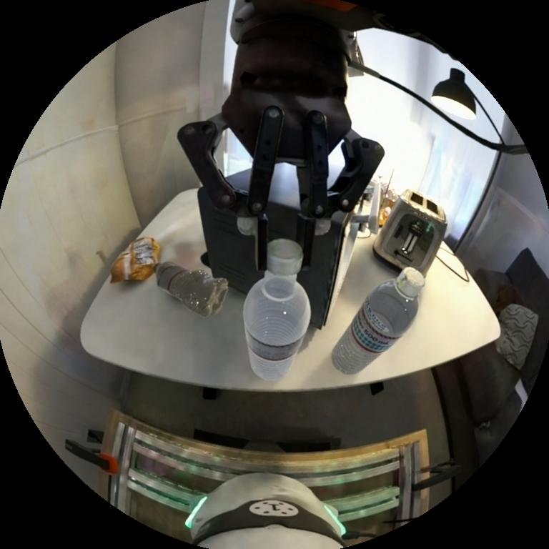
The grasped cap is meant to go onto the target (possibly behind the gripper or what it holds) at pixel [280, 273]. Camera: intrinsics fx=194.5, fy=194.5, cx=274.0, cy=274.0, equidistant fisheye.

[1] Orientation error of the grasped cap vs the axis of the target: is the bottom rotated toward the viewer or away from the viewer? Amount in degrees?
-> 1 deg toward

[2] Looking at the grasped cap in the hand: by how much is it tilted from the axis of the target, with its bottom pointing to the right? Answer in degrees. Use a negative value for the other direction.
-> 0

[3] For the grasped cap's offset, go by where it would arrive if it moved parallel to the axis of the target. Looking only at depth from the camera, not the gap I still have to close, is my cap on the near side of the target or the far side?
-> It's on the far side.
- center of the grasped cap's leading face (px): (282, 263)
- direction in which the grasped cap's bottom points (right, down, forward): [-0.06, 0.72, 0.69]
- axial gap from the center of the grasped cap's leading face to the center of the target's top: 7 mm
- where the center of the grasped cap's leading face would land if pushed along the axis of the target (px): (282, 270)
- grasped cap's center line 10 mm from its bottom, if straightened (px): (284, 253)
